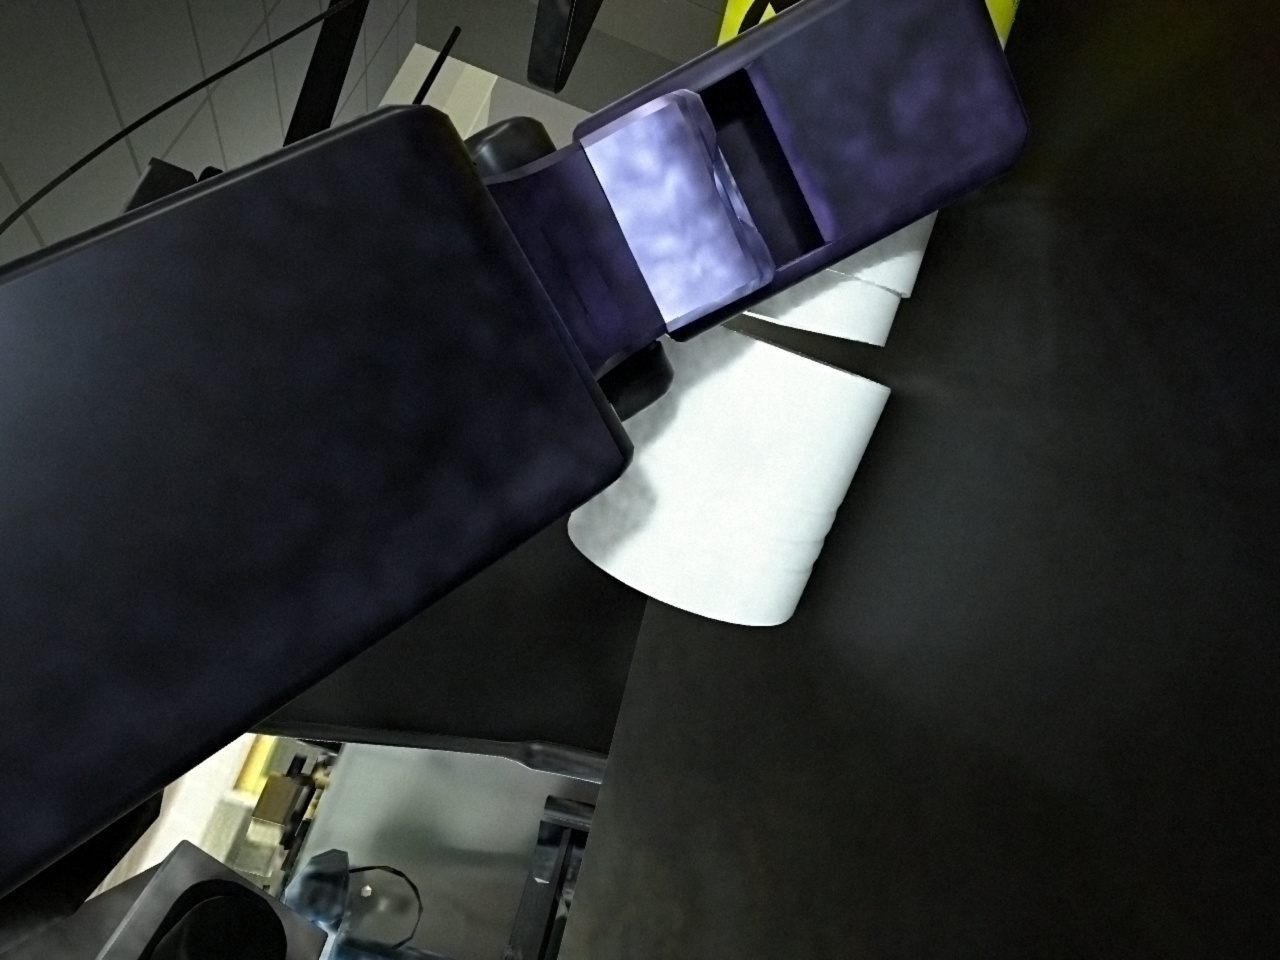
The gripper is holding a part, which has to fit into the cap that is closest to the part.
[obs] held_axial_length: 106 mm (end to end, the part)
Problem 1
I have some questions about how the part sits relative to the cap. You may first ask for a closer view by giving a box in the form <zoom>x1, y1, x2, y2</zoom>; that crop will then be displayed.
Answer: <zoom>450, 10, 930, 490</zoom>
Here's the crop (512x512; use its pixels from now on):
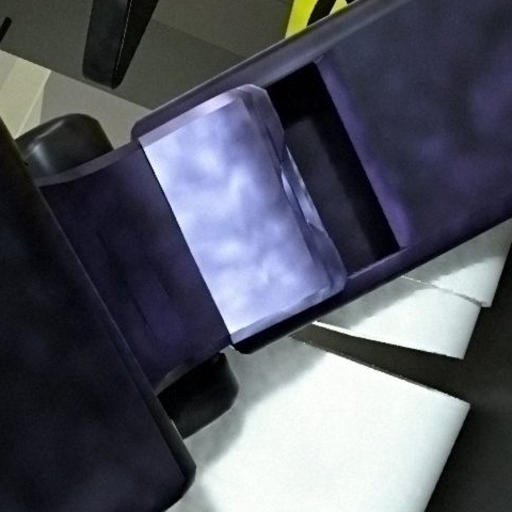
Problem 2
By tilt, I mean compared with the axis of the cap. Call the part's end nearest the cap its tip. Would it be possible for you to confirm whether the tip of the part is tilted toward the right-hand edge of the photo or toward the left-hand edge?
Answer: It is tilted toward the right-hand edge.
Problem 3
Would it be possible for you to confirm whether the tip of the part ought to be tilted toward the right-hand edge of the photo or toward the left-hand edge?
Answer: It ought to be tilted toward the left-hand edge.
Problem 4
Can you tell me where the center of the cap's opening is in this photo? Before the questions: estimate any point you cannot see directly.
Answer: [340, 354]
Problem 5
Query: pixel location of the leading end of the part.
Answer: [351, 335]
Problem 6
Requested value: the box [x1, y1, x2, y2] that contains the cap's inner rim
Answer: [222, 310, 460, 400]
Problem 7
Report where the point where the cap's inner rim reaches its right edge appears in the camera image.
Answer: [460, 400]
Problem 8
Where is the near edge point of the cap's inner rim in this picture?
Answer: [339, 356]
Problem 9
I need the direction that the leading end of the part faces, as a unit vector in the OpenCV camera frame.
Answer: [-0.24, 0.95, 0.22]
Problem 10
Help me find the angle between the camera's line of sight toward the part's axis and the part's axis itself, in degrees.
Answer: 89.8°
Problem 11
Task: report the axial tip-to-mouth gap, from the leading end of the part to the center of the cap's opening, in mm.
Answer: 2 mm
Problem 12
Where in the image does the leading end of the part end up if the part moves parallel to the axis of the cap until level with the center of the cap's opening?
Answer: [343, 355]
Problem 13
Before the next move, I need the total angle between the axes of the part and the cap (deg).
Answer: 6.3°
